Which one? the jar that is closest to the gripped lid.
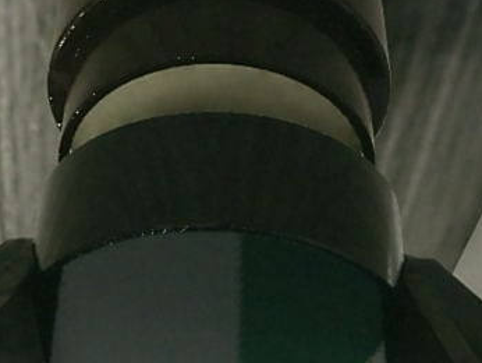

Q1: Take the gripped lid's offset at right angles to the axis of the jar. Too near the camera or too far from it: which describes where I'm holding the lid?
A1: Too far from it.

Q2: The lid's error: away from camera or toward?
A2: Away from the camera.

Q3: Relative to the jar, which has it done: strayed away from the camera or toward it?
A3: away

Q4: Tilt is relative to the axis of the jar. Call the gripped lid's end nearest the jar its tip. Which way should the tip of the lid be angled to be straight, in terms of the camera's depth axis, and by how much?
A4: Away from the camera, 5°
